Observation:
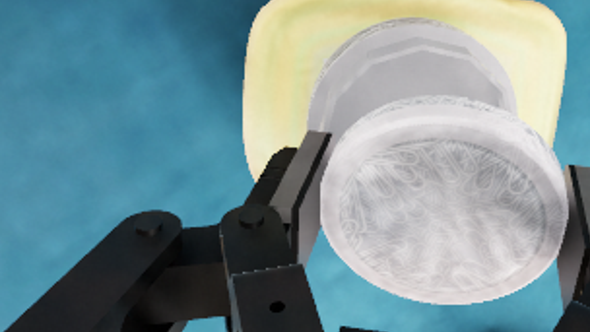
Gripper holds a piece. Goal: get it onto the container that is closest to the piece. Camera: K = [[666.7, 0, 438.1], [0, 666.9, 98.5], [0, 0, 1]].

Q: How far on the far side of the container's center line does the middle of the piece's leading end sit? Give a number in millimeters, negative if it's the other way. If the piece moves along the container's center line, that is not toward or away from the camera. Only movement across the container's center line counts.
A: 8
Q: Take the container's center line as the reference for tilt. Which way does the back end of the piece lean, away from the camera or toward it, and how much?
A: Away from the camera, 5 degrees.
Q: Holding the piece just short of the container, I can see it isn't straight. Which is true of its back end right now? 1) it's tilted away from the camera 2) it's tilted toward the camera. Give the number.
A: 1
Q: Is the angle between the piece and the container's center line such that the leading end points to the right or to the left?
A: Right
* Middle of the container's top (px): [420, 140]
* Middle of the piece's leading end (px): [444, 196]
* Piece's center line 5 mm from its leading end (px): [443, 209]
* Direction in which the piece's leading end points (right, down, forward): [0.08, -0.54, 0.84]
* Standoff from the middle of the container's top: 19 mm
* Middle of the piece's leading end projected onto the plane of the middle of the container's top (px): [431, 163]
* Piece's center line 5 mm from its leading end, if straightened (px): [448, 206]
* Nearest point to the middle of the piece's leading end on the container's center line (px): [433, 171]
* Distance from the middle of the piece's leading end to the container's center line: 8 mm
